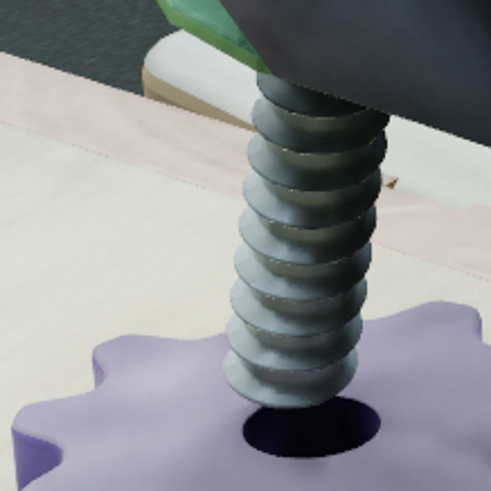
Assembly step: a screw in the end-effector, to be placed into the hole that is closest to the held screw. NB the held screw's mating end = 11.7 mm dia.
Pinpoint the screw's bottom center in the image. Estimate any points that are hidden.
[283, 379]
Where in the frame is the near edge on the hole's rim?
[314, 457]
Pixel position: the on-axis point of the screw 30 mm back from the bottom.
[317, 110]
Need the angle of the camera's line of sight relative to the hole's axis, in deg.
63°
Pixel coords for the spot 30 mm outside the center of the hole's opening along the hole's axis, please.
[287, 111]
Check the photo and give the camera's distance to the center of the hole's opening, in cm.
56.4 cm
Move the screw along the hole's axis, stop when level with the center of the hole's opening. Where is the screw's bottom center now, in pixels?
[286, 420]
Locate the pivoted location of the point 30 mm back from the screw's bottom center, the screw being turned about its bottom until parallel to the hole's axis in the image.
[258, 64]
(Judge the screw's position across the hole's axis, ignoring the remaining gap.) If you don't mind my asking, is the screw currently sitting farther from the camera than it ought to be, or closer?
farther
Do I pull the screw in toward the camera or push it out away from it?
Pull it in toward the camera, 1 mm.
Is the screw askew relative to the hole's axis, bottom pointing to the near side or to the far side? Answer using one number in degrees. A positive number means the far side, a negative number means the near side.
15
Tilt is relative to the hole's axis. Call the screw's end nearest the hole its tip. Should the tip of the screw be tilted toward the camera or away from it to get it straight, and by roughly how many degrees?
Toward the camera, 15°
